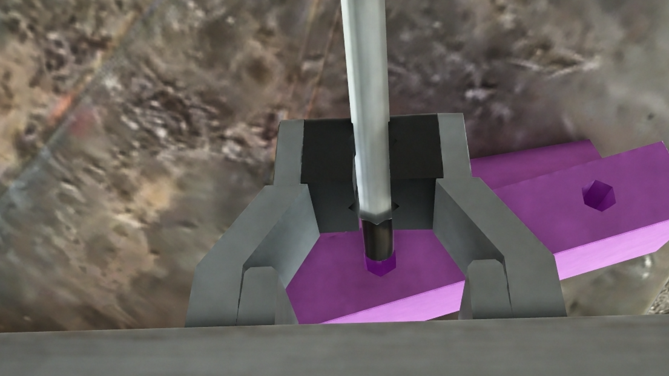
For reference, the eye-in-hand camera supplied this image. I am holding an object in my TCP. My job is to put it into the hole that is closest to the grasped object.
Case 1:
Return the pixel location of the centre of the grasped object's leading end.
(379, 253)

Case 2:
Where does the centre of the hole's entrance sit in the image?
(379, 259)

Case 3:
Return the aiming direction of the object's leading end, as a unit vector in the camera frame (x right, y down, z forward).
[0.06, 0.78, 0.62]

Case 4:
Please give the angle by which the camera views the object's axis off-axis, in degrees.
46.0°

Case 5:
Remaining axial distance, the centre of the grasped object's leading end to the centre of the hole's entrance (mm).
26.6 mm

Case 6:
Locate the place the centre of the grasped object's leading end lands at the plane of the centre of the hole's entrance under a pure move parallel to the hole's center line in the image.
(383, 285)

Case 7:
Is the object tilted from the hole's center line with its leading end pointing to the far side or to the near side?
Near side

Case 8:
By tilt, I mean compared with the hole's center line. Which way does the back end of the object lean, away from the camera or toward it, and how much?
Away from the camera, 26.7 degrees.

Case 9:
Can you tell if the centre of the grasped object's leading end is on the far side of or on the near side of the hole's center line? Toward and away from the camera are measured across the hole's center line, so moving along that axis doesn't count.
Near side
